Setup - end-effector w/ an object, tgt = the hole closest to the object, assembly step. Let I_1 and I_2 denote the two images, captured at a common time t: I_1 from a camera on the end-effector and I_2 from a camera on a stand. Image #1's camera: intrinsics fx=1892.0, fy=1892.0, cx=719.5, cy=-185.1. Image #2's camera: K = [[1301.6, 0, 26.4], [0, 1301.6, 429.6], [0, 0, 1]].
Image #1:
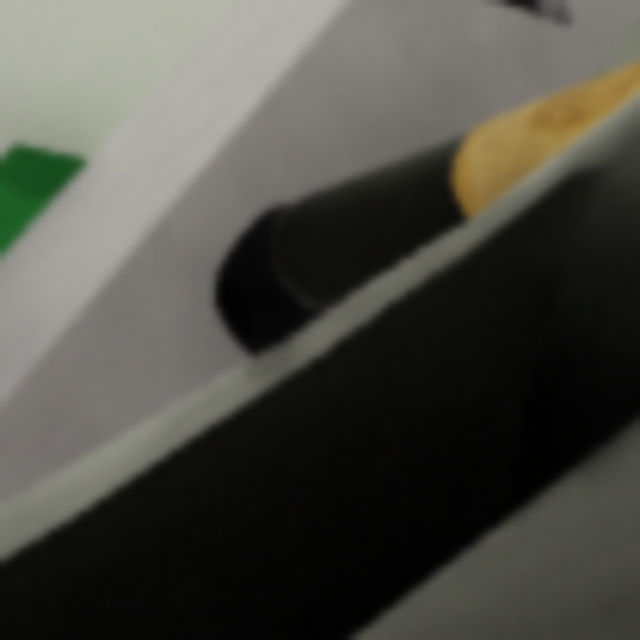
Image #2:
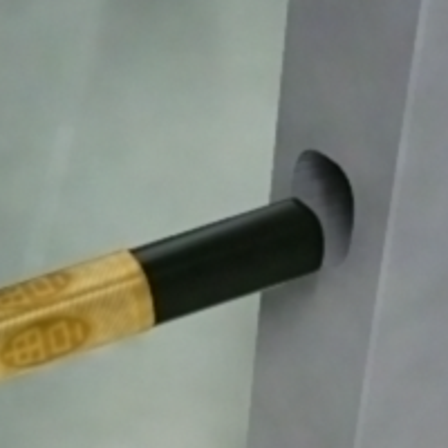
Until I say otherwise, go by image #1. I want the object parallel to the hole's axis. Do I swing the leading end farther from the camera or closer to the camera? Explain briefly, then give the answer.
If it were straight, the object would be seen about 32° from end-on
It's seen about 42° from end-on
Its back end leans 42 - 32 = 10° farther from the camera, so its leading end points closer to the camera
Answer: farther

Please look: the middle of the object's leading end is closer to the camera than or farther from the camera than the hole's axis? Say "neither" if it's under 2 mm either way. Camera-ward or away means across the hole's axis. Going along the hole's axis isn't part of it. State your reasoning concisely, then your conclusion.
Image #1: leading end at (307, 255), hole at (294, 291)
Image #2: leading end at (311, 232), hole at (320, 208)
Let g be the gap along the axis, d the offset away from image #1's camera, and s the offset downward in image #1
s ≈ -1.9 mm
In image #1 it looks 1.3 mm out along the axis: 0.52 g + 0.85 d + 0.01 s = 1.3
In image #2 it looks 1.2 mm out along the axis: 0.85 g + 0.46 d + 0.26 s = 1.2
Solving: g = 1.7 mm, d = 0.5 mm
Answer: neither

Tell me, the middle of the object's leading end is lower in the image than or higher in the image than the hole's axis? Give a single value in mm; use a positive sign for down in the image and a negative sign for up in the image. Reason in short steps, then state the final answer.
Leading end at (307, 255), hole at (294, 291)
Gap along the axis ≈ 1.7 mm
Pushed straight in, it lands at (294, 259)
Its miss has a component of 30.2 px up in the image
Scale that way ≈ 15.7 px/mm
Offset = 30.2 / 15.7 = 1.9 mm
Answer: -1.9
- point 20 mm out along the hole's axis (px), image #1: (474, 234)
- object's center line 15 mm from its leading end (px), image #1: (471, 195)
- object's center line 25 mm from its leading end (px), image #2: (57, 315)
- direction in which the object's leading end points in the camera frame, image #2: [0.94, -0.32, 0.15]
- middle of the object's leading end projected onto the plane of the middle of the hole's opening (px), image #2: (327, 229)
